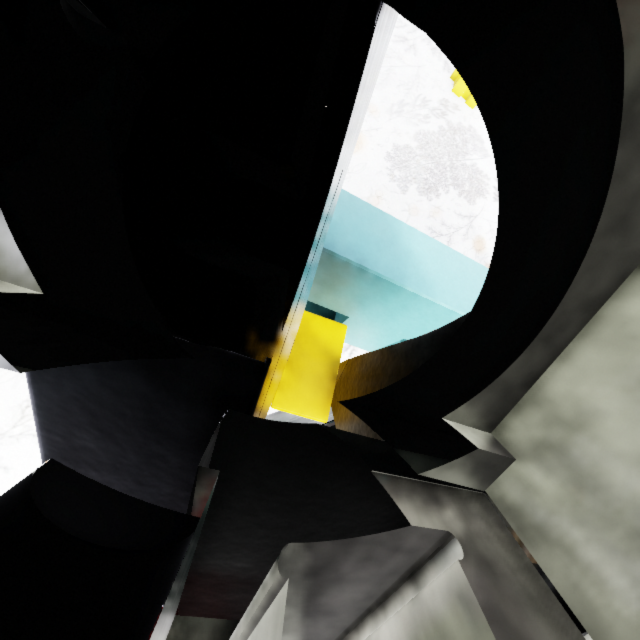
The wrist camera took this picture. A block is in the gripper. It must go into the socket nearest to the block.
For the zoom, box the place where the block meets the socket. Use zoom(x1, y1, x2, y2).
zoom(260, 270, 420, 430)
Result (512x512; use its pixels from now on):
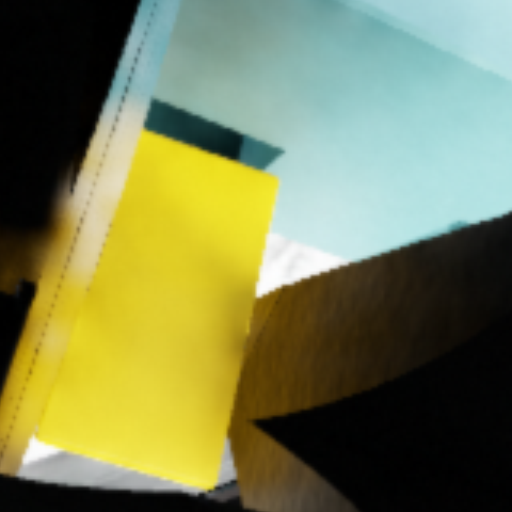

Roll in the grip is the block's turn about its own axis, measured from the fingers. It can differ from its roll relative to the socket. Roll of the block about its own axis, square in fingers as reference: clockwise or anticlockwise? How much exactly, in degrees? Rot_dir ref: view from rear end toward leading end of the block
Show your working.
Across its leading end, its midline runs from [128, 153] to [257, 198]
Square in the fingers, that would run from [128, 152] to [257, 198]
So it's rolled about 1° anticlockwise
So: Anticlockwise, 1 degree

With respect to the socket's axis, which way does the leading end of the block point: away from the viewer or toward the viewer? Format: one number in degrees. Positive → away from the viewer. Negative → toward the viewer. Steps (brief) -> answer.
If it were straight, the block would be seen about 64° from end-on
It's seen about 66° from end-on
Its rear end leans 66 - 64 = 2° away from the viewer, so its leading end points toward the viewer
So: -2

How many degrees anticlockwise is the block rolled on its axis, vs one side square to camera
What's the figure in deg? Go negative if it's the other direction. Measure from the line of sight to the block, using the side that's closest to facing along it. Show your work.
Across its leading end, its midline runs from [128, 153] to [257, 198]
Square to the camera, that would run from [127, 157] to [260, 194]
So it's rolled about 8° clockwise
So: -8

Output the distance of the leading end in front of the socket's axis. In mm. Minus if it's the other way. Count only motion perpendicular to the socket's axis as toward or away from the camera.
-4.1

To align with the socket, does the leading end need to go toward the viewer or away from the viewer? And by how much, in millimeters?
Toward, 4.1 mm

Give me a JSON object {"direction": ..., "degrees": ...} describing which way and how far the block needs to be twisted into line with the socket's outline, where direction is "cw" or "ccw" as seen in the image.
{"direction": "cw", "degrees": 4}

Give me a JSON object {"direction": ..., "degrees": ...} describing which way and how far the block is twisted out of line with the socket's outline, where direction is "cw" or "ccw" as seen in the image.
{"direction": "ccw", "degrees": 4}
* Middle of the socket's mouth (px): [188, 151]
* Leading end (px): [193, 176]
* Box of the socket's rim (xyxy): [104, 91, 286, 198]
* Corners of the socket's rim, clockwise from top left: [136, 91], [286, 150], [229, 198], [104, 152]
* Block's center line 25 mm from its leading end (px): [158, 303]
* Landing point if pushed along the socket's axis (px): [196, 164]
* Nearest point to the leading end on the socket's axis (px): [185, 163]
